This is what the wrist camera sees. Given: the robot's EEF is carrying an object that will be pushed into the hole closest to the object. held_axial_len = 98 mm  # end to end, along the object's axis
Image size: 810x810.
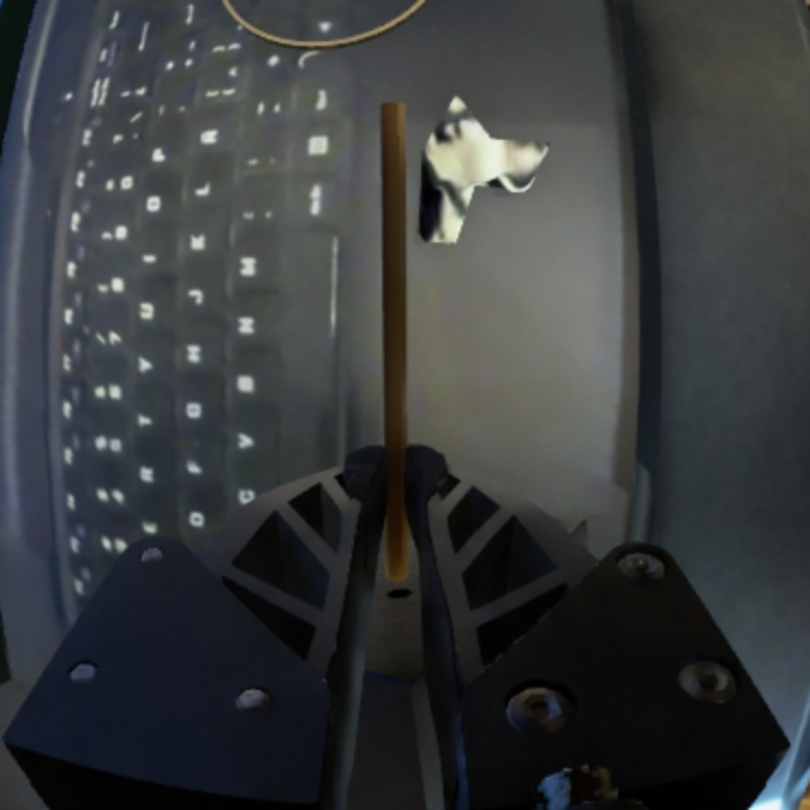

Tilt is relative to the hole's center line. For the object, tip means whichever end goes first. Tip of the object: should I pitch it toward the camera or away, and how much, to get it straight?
Toward, 11°

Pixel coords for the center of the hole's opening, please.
(399, 593)

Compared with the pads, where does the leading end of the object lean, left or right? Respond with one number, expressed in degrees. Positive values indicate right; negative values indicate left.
0

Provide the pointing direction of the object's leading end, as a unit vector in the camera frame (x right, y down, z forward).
[0.01, 0.99, 0.14]

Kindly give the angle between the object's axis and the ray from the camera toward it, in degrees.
59 degrees

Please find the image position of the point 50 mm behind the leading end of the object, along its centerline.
(395, 350)

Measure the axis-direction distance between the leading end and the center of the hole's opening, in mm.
3 mm

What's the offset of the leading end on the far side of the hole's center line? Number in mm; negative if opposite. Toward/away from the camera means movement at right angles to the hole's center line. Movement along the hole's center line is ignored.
2

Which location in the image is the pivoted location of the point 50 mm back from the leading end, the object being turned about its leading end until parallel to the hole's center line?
(370, 349)

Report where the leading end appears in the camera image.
(397, 575)

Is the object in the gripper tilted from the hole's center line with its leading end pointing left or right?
Left

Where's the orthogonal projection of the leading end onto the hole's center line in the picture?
(397, 579)

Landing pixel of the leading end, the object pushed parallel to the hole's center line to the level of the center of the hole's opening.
(398, 590)

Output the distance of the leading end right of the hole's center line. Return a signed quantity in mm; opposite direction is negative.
0

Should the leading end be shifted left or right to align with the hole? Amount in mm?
0 mm

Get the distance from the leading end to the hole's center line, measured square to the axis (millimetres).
2 mm
